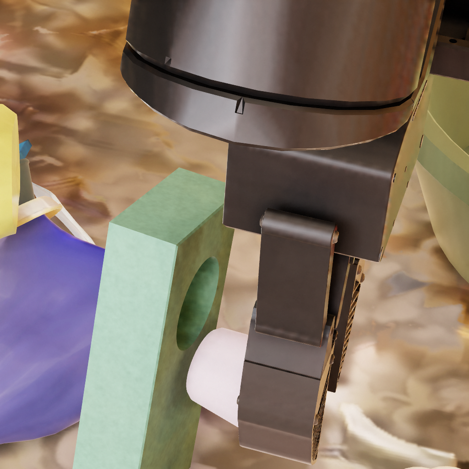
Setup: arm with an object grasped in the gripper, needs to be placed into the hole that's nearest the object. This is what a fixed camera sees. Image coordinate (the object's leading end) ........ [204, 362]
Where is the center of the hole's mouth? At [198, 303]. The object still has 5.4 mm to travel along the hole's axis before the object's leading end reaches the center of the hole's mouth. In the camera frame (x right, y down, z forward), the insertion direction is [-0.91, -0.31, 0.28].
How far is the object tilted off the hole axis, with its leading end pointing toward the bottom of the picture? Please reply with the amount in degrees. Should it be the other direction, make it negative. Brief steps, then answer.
Leading end at [204, 362]
10 mm back along its center line: [226, 372]
If it were straight, that would be at [227, 371]
The difference has a component of 1.3 px toward the bottom of the picture
At about 2.61 px/mm, that's 1.3 / 2.61 = 0.5 mm
Its tail end leans asin(0.5 / 10) = 3° that way, so its leading end points toward the top of the picture
=> -3
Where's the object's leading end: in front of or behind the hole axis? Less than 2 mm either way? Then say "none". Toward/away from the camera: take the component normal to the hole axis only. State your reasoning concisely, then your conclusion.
Leading end at [204, 362], hole at [198, 303]
Gap along the axis ≈ 5.4 mm
Pushed straight in, it lands at [191, 357]
Its miss has a component of 12.1 px away from the viewer
Scale that way ≈ 0.73 px/mm
Offset = 12.1 / 0.73 = 16.6 mm
=> Behind
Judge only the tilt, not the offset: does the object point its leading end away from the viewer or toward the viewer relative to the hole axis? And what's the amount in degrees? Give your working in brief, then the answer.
Leading end at [204, 362]
10 mm back along its center line: [226, 372]
If it were straight, that would be at [227, 371]
The difference has a component of 0.4 px toward the viewer
At about 0.67 px/mm, that's 0.4 / 0.67 = 0.6 mm
Its tail end leans asin(0.6 / 10) = 3° that way, so its leading end points away from the viewer
=> Away, 3°
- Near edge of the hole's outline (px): [184, 298]
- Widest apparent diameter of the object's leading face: 77 px
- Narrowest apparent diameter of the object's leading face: 25 px
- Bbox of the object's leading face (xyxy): [184, 326, 222, 397]
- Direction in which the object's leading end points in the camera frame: [-0.87, -0.34, 0.34]
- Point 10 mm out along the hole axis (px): [222, 312]
